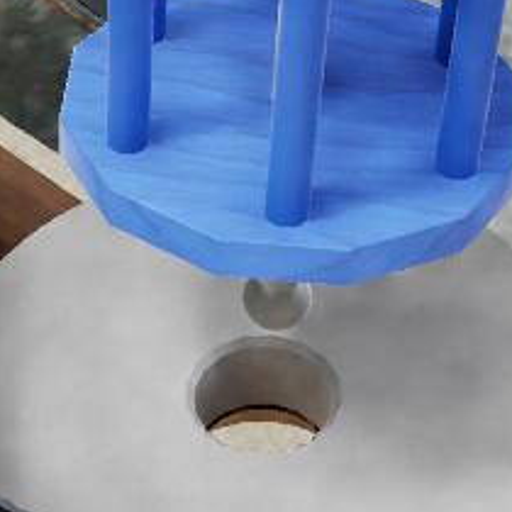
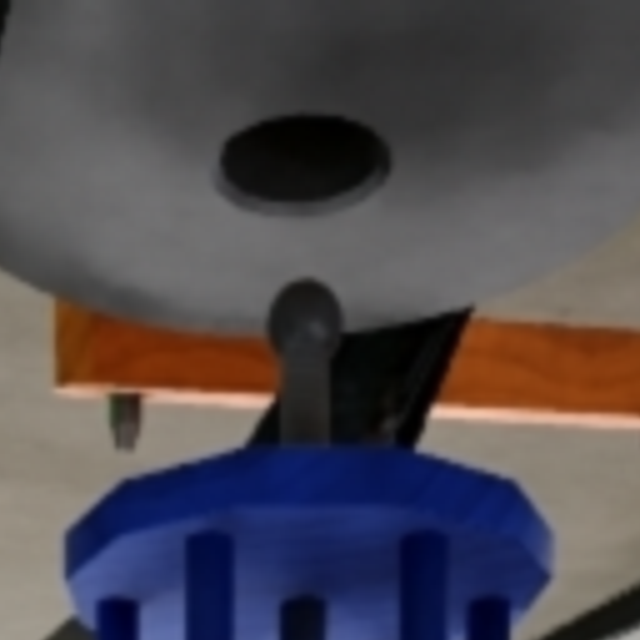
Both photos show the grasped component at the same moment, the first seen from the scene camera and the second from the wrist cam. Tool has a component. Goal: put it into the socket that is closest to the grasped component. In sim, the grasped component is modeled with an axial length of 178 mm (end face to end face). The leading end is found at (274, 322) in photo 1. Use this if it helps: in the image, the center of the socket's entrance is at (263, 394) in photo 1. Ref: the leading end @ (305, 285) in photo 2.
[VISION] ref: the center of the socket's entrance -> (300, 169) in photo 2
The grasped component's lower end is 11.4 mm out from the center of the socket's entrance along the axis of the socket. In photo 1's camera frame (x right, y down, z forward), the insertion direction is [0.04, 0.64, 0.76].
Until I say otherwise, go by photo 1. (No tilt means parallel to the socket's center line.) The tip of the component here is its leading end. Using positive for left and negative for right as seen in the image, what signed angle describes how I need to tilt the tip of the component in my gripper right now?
-3°
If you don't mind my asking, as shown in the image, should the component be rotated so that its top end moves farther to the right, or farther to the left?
Its top end should move 3° farther to the left.
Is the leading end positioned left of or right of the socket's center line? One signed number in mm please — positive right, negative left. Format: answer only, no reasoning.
1
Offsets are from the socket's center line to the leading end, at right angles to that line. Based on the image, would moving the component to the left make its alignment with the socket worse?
No
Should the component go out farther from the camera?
No
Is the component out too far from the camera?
Yes
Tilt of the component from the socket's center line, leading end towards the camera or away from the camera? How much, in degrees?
6° towards
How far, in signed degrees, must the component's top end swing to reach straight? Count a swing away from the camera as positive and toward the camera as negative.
-6°
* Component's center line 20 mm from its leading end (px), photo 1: (287, 186)
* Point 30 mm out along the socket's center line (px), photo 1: (265, 216)
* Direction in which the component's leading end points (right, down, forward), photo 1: [-0.02, 0.72, 0.70]
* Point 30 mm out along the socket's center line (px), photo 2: (300, 484)
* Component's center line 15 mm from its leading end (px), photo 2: (304, 436)
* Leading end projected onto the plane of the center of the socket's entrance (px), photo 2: (305, 159)
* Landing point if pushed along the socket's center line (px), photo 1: (273, 386)
